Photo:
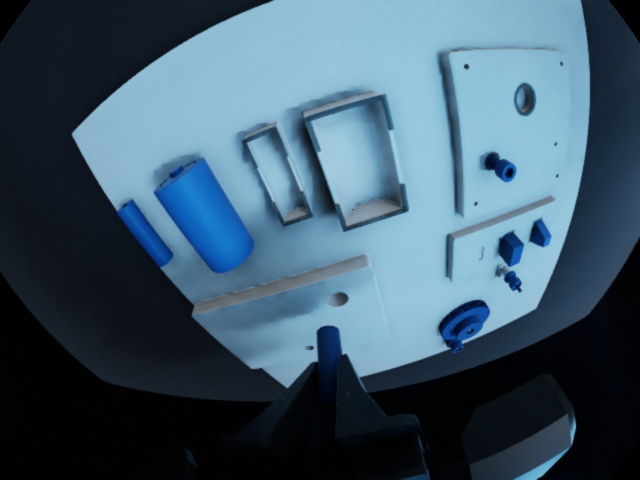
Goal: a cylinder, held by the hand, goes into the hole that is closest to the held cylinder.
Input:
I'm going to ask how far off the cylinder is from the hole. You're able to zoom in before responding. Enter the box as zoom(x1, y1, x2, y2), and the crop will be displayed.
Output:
zoom(220, 230, 400, 410)
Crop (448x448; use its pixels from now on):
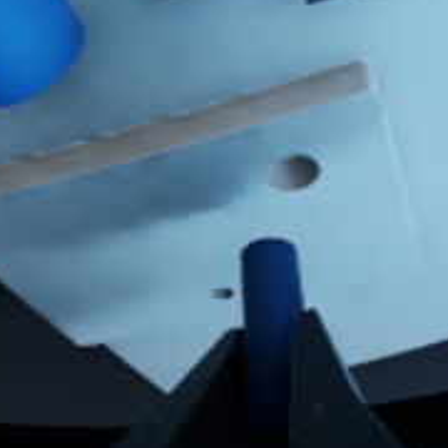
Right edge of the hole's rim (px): (319, 169)

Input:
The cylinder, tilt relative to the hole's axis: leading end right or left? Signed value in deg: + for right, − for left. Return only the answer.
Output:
+1
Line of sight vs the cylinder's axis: 52 deg
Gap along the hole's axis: 26.3 mm
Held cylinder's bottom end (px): (268, 254)
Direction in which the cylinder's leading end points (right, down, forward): [-0.05, -0.53, 0.85]
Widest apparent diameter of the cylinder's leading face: 58 px
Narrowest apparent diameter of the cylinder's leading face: 34 px
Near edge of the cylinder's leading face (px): (265, 236)
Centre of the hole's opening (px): (292, 174)

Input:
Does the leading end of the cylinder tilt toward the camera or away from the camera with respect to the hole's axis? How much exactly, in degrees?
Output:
Away, 5 deg

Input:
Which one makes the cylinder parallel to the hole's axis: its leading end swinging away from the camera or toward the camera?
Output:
Toward
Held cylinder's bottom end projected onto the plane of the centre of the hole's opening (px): (259, 181)
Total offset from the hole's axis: 10.0 mm
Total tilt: 5 deg
